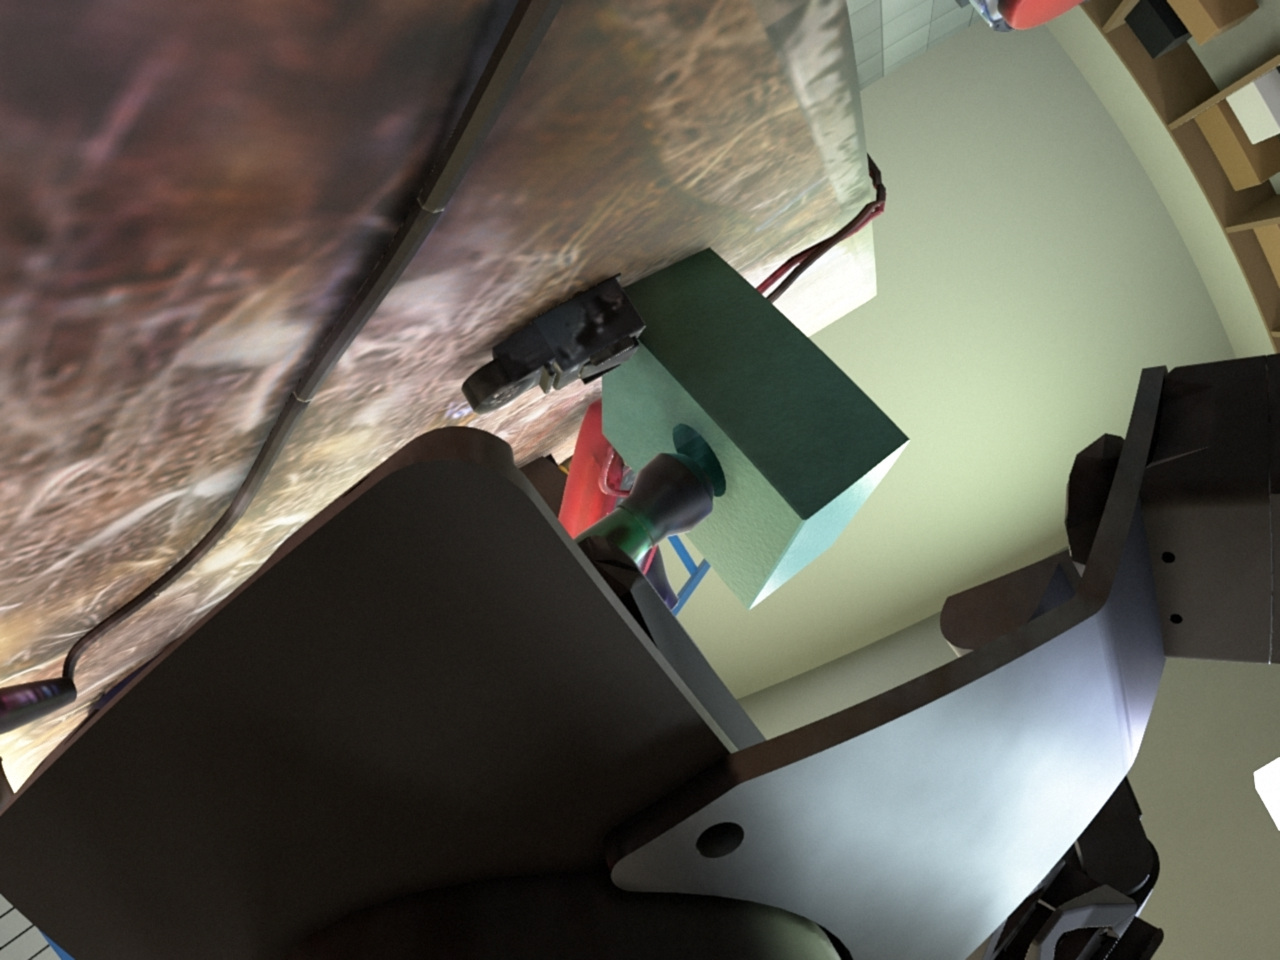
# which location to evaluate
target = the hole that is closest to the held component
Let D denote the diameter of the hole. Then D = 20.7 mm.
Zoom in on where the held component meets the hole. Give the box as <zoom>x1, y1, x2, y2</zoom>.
<zoom>570, 330, 790, 550</zoom>
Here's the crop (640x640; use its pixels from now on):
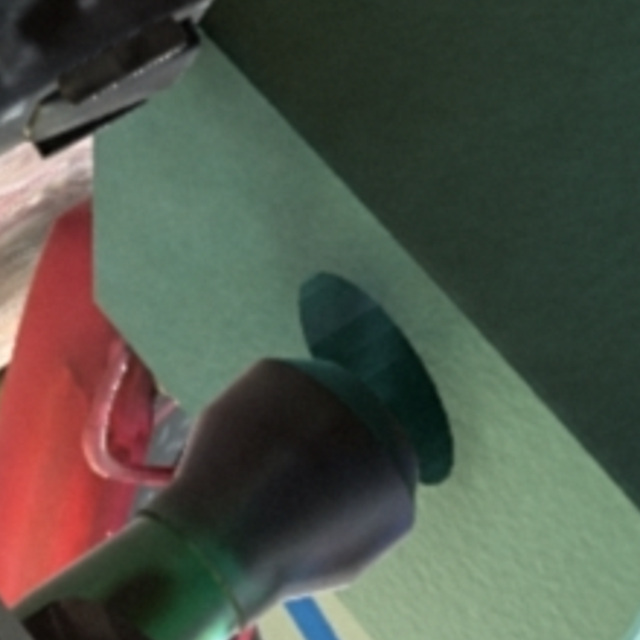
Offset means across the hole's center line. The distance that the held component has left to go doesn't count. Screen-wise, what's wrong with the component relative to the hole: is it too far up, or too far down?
It's too far down on the screen.
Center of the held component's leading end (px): [360, 423]
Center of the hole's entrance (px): [374, 380]
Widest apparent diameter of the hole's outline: 248 px
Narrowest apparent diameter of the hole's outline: 97 px
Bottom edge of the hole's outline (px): [441, 484]
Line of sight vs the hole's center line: 67°
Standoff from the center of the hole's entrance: 3.3 mm
